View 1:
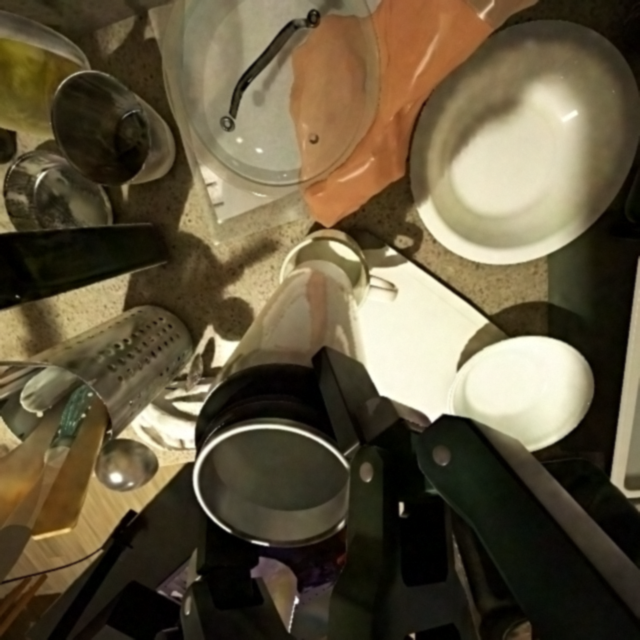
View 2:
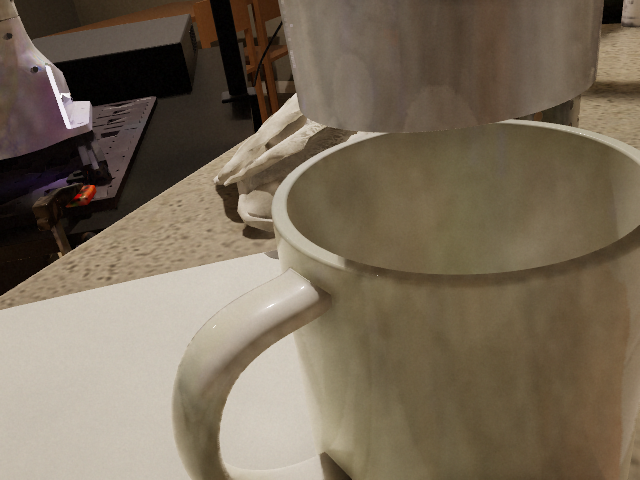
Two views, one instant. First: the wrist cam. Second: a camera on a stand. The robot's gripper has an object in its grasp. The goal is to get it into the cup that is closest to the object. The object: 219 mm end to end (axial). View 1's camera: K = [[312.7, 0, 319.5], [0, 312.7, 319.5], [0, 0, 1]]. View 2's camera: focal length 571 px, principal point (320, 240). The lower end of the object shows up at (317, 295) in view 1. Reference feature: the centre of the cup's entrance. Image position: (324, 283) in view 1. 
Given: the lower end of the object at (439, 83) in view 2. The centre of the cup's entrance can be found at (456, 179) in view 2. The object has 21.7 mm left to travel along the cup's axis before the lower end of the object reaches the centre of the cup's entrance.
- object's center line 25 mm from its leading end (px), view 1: (315, 303)
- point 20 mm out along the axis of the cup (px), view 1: (323, 287)
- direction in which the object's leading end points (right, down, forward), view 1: [0.05, -0.36, 0.93]
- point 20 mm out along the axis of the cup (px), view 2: (455, 99)
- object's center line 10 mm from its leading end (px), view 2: (436, 41)
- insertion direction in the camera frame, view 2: [0.13, 0.87, 0.48]
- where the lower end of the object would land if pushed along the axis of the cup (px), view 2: (441, 166)
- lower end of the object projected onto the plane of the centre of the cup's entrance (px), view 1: (318, 290)

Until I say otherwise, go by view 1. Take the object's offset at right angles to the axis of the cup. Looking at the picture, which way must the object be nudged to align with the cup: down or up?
Up

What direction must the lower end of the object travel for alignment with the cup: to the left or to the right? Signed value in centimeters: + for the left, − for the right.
-0.56

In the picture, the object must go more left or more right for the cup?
More right

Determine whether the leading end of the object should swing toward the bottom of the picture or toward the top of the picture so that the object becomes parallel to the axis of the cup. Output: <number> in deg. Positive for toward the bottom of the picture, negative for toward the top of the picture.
+1

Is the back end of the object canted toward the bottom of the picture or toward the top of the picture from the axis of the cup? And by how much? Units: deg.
1 degree down

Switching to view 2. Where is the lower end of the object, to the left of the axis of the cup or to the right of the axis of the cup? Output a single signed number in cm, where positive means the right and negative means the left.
-0.36
